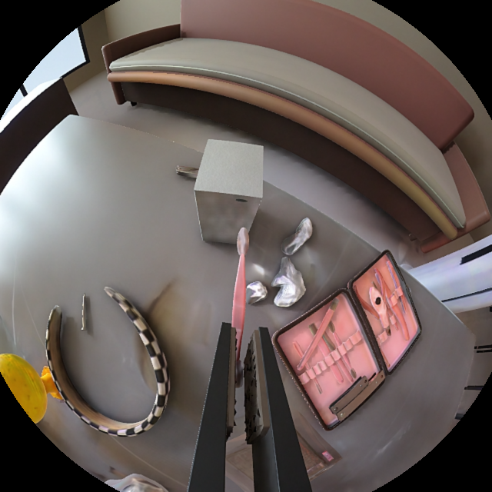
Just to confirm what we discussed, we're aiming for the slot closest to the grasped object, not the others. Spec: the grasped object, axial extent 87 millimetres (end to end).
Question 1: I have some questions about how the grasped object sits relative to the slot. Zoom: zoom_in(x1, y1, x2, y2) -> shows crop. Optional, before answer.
zoom_in(160, 180, 280, 300)
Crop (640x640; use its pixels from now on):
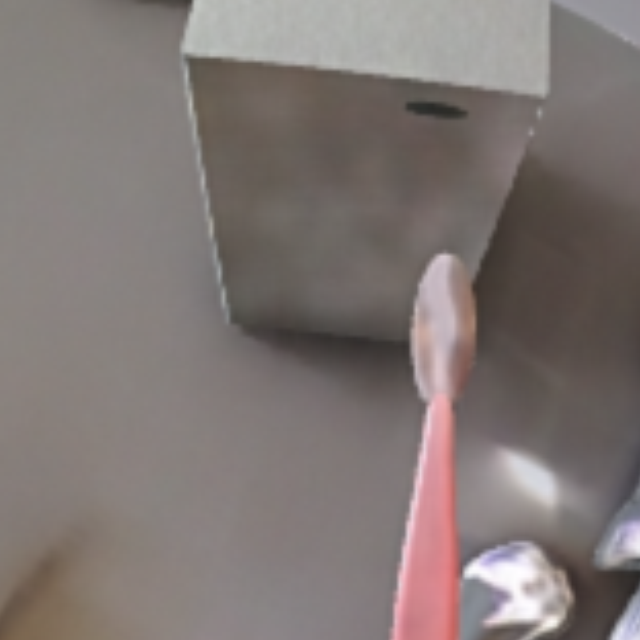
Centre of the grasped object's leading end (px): [447, 257]
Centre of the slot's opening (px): [436, 110]
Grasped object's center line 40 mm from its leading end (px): [427, 636]
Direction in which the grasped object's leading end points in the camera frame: [0.04, -0.93, 0.35]
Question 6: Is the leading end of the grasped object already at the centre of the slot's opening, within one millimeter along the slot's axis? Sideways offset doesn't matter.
No
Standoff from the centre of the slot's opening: 23.2 mm
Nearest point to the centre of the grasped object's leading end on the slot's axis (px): [421, 280]
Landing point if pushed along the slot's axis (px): [461, 81]
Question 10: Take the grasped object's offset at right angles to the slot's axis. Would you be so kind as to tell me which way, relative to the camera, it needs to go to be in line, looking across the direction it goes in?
Away from the camera
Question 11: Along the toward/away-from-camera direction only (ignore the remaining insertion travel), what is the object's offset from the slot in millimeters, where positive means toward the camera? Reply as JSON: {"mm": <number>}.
{"mm": 6.6}
